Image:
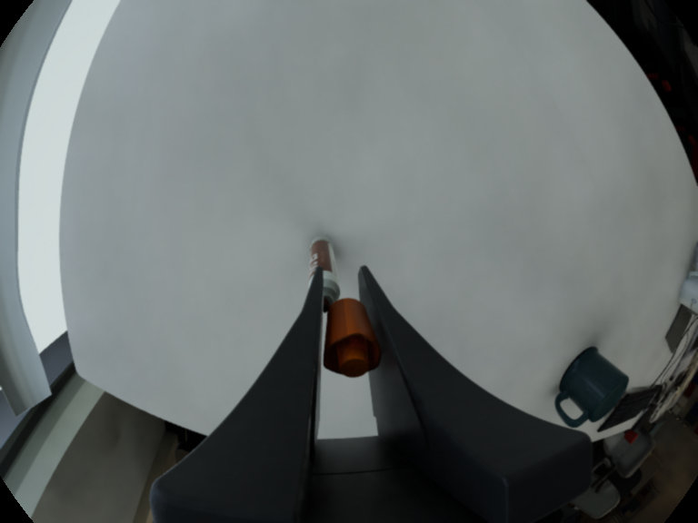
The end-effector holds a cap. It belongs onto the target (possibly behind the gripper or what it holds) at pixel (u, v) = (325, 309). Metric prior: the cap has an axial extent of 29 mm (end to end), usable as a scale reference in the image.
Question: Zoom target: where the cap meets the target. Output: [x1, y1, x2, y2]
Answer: [270, 240, 440, 410]
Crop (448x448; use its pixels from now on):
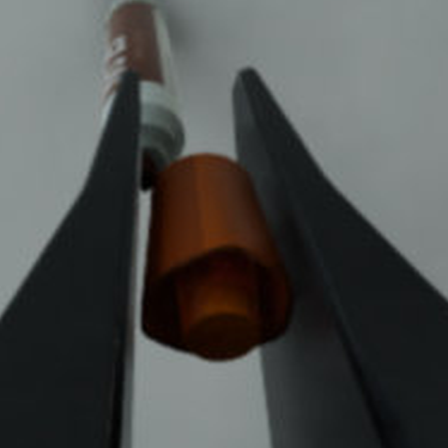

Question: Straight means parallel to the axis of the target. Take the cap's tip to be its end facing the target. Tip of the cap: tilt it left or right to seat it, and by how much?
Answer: Left by 2°

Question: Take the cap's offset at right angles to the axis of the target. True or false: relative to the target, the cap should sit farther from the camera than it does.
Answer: True

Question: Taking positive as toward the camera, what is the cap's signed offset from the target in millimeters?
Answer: +9.5 mm

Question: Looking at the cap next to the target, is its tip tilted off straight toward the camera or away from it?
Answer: Its tip is tilted off toward the camera.

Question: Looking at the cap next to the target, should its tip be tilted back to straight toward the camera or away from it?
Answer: Its tip should be tilted back away from the camera.

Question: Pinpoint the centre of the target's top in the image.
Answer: [146, 182]

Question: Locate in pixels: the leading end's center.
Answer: [202, 194]

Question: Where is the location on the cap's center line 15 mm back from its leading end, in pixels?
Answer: [211, 262]

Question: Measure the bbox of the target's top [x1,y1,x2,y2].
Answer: [132, 169, 160, 194]

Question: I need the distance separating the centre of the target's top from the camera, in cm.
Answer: 13.6 cm

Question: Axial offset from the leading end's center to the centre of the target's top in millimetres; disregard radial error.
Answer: 24.1 mm

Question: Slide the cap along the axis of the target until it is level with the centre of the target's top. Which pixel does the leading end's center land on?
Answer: [188, 129]
